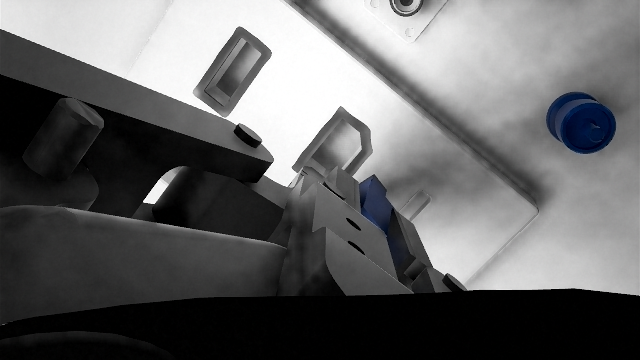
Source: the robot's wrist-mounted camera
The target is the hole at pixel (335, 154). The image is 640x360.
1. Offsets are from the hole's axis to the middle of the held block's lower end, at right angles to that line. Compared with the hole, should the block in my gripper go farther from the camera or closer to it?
It should go closer to the camera.
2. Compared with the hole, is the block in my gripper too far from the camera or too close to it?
It's too far from the camera.
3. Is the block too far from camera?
Yes
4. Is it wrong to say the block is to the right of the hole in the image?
No
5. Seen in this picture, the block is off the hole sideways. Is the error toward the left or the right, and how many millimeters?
Toward the right, 10.9 mm
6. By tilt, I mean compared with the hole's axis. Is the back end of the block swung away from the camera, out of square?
Yes
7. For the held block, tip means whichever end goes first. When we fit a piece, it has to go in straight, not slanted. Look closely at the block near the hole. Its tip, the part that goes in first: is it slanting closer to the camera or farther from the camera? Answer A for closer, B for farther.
A
